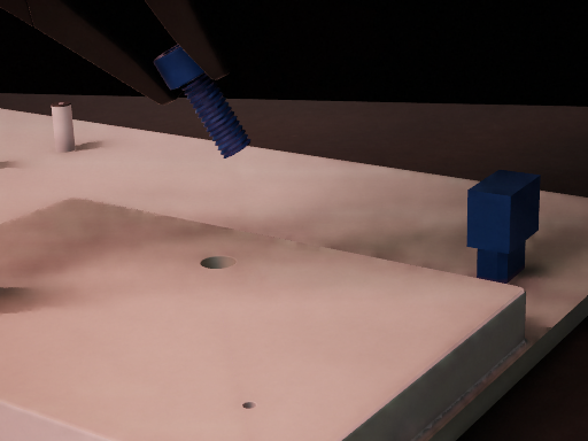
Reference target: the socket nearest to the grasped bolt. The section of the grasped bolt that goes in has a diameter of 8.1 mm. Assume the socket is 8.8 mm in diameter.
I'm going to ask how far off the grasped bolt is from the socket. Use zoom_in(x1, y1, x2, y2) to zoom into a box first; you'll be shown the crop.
zoom_in(50, 20, 370, 340)
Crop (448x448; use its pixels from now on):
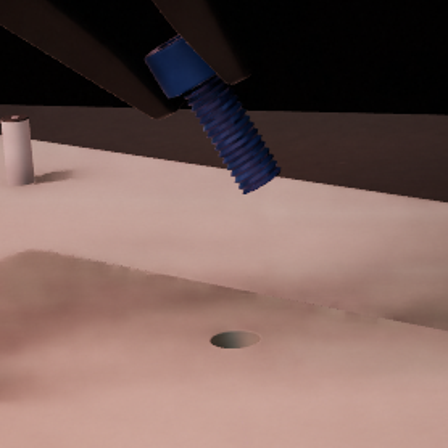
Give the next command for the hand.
Swing the grasped bolt's back end 28° right and 5° towards the camera, pivoting on its lower end. Move the grasped bolt 6.2 mm left and 8.3 mm away from the camera. Then push it straight in.
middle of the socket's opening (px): (235, 338)
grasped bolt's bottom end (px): (261, 182)
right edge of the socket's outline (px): (260, 337)
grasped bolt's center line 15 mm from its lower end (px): (216, 107)
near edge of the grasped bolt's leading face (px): (261, 186)
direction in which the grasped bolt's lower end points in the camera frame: [0.50, 0.83, 0.24]
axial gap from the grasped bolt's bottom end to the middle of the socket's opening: 31.7 mm
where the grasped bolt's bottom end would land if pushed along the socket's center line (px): (270, 353)
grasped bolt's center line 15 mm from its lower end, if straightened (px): (257, 96)
